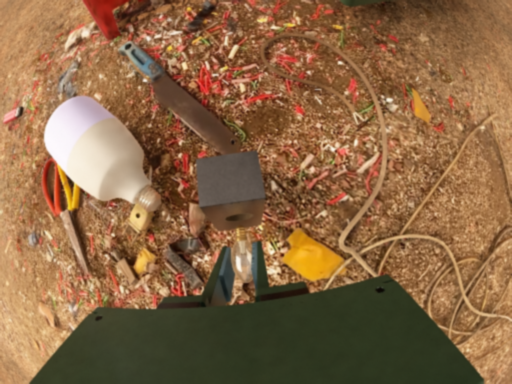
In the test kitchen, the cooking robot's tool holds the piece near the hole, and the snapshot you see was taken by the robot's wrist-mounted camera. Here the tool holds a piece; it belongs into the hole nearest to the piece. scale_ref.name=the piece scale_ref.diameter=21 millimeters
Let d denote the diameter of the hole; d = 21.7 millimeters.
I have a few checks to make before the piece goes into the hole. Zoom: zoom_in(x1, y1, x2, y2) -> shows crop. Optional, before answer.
zoom_in(180, 170, 300, 290)
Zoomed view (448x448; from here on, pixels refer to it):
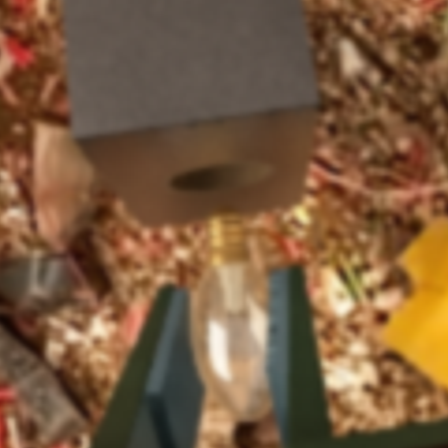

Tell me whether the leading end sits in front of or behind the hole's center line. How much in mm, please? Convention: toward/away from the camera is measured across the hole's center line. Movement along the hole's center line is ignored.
Hard to tell from this view: somewhere between 5 mm behind and 19 mm behind. A closer look or another angle would help.

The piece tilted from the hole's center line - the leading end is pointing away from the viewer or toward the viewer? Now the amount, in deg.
Away, 1°

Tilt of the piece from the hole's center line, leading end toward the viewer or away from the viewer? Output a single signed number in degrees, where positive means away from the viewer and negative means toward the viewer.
1

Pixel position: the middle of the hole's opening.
[219, 178]

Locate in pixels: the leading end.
[222, 207]

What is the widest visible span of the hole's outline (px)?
101 px

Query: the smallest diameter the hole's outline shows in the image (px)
24 px

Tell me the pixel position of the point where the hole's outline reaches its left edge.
[169, 185]

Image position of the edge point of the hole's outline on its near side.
[217, 165]

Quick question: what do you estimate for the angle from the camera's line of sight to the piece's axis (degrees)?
77°

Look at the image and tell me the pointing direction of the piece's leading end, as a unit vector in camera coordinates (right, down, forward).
[-0.13, -0.93, 0.35]

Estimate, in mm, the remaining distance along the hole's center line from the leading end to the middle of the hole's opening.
5 mm

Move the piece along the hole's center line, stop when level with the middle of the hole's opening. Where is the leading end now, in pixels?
[219, 186]

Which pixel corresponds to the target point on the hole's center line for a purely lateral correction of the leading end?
[222, 199]
